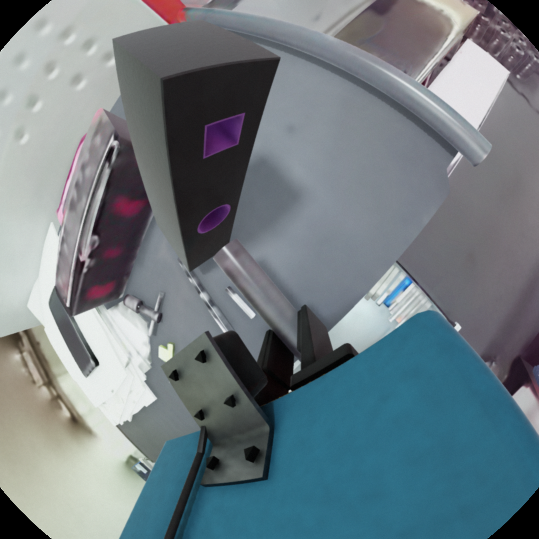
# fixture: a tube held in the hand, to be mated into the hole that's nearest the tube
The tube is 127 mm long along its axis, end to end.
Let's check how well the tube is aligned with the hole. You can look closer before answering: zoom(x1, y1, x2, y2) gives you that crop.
zoom(140, 150, 320, 330)
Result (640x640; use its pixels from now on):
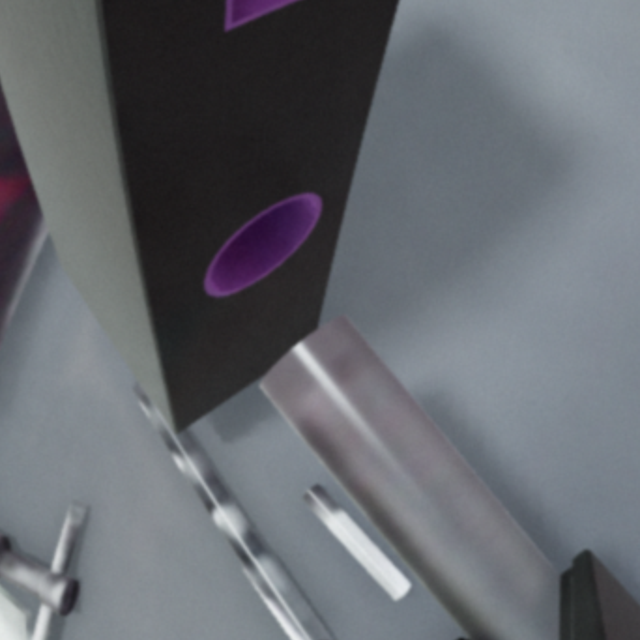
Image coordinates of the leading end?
[297, 345]
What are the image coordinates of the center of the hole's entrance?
[263, 246]
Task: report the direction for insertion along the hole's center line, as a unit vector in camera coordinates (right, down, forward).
[-0.63, -0.77, 0.09]
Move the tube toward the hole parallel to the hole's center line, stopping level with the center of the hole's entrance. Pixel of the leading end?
[234, 263]
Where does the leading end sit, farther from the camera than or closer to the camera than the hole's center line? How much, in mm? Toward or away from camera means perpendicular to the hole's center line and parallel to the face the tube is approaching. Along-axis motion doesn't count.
2 mm closer
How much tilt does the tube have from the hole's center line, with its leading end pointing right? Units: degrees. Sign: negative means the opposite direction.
-1
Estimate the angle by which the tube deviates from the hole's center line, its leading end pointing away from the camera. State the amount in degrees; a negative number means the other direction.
-6
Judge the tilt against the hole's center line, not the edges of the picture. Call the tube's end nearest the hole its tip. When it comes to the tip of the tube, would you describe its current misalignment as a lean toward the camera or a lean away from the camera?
Toward
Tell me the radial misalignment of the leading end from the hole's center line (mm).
7
